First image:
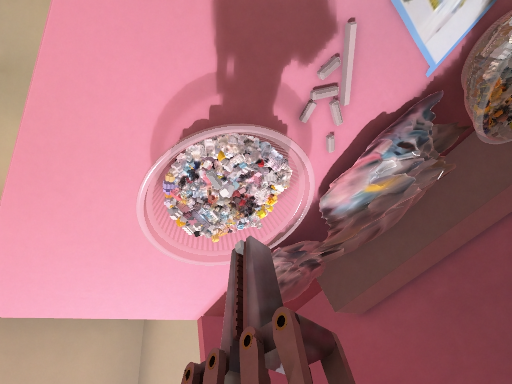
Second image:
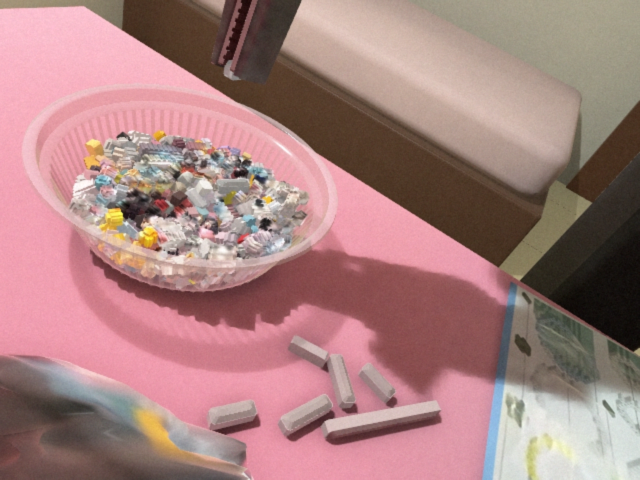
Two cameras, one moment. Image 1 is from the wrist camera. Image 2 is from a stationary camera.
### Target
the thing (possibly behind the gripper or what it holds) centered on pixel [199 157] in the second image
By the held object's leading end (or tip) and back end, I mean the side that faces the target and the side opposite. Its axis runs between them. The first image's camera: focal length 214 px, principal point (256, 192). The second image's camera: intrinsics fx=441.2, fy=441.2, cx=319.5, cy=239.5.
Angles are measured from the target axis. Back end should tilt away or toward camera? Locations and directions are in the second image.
toward
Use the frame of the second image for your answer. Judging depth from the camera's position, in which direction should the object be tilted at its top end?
Toward the camera's position
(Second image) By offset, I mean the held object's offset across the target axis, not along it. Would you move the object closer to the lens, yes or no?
Yes
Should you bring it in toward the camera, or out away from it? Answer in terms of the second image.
In toward the camera
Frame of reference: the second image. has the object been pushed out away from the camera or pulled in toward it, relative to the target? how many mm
pushed out away from the camera, 3 mm
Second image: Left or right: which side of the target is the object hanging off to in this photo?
right
